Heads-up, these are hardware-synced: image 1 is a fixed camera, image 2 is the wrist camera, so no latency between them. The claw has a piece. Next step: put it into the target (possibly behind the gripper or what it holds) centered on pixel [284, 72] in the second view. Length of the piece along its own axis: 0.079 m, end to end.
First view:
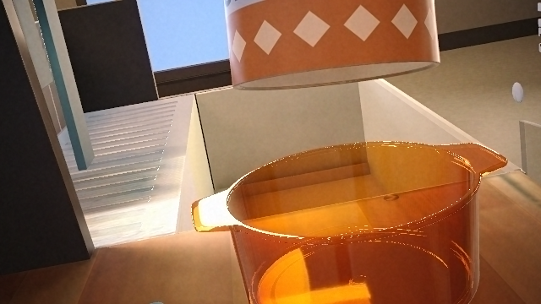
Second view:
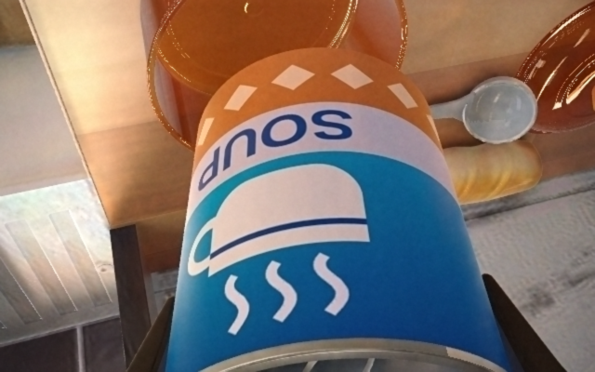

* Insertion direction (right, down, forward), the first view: [0.16, 0.94, 0.29]
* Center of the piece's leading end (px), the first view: (334, 77)
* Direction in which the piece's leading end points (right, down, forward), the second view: [-0.03, -0.72, 0.70]
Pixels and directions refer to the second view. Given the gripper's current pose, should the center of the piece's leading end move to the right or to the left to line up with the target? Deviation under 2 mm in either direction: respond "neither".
neither
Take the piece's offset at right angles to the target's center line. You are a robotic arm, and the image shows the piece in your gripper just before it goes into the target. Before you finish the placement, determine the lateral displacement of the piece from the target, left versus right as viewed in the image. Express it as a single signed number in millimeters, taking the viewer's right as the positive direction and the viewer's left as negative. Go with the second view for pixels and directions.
-0.7 mm
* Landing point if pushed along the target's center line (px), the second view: (281, 71)
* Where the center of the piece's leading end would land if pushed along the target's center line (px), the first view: (348, 180)
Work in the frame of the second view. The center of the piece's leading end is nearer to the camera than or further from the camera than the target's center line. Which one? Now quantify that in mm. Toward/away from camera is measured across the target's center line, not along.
Nearer, 1.0 mm
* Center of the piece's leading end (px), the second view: (315, 148)
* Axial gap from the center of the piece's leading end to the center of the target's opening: 34.9 mm
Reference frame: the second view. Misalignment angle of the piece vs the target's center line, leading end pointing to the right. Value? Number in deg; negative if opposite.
13
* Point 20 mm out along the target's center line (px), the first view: (339, 123)
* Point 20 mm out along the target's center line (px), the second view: (302, 114)
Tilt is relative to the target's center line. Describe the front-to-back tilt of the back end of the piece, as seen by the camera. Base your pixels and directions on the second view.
Leaning toward the camera
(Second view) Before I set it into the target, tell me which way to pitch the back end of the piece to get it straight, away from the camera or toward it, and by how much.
Away from the camera by 9°
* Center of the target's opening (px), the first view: (346, 181)
